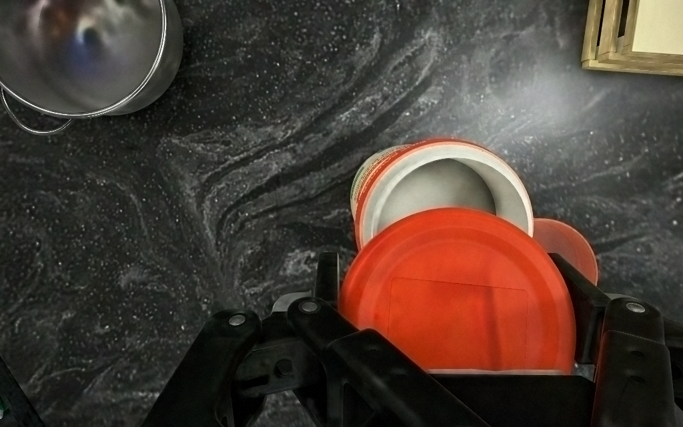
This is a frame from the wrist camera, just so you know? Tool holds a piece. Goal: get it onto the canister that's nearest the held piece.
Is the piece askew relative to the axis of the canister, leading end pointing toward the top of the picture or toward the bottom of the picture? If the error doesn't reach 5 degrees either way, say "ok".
down

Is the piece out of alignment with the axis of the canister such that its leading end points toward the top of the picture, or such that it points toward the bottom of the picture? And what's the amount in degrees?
14.9 degrees down

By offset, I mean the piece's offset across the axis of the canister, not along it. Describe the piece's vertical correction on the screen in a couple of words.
Move it up

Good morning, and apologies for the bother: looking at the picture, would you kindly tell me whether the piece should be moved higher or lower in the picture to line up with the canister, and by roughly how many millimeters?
Higher, by 23.4 mm

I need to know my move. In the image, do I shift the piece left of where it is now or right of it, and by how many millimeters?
Right of it, 9.6 mm

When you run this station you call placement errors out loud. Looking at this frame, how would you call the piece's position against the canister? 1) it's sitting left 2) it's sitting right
1

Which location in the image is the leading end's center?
(447,321)

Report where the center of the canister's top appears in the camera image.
(452,234)

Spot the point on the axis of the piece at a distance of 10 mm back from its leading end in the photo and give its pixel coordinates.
(454,325)

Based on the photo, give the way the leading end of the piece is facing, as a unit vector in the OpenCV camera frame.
[0.02, 0.12, 0.99]

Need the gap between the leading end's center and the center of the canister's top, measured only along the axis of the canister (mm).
32.2

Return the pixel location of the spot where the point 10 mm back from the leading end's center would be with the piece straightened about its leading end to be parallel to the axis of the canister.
(455,333)

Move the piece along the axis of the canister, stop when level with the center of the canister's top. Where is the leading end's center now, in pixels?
(427,291)

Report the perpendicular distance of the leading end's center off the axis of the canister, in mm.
25.3
